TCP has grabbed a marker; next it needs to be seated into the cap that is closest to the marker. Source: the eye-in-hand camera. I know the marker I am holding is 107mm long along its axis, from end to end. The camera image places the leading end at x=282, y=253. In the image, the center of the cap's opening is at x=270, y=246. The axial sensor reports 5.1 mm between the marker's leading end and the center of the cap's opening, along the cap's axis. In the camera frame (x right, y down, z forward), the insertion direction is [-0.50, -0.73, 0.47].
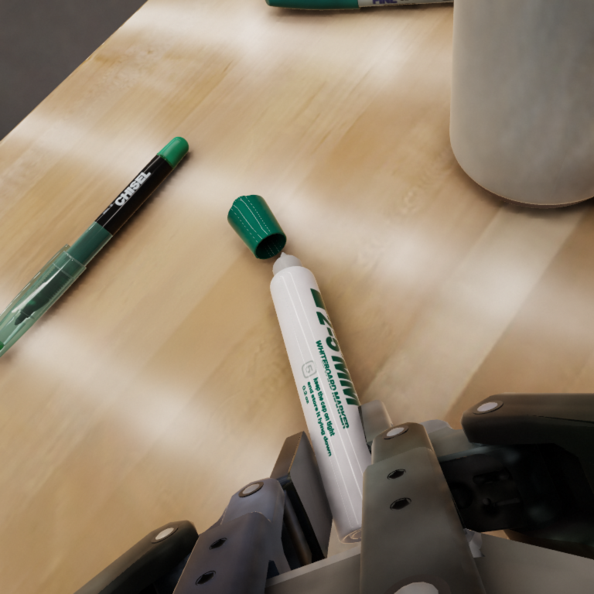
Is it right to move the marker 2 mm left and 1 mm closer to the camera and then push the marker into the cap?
Not yet. Tilt the marker's rear end 13° right and 12° farther from the camera, pivoting on its leading end. Then make that move, and push it straight in.
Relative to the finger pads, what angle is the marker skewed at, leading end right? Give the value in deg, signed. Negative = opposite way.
1
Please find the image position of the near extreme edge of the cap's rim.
x=264, y=238
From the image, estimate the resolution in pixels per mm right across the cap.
2.5
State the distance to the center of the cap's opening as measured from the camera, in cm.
19.7 cm
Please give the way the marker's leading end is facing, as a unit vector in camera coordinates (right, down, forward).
[-0.24, -0.75, 0.62]
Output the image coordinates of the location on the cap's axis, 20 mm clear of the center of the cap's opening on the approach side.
x=295, y=281
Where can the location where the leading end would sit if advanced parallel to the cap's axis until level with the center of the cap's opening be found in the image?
x=276, y=244
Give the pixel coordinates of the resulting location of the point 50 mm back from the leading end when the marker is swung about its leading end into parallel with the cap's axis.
x=351, y=350
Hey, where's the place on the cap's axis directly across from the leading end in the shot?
x=276, y=255
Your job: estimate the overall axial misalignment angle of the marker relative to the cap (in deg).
17°
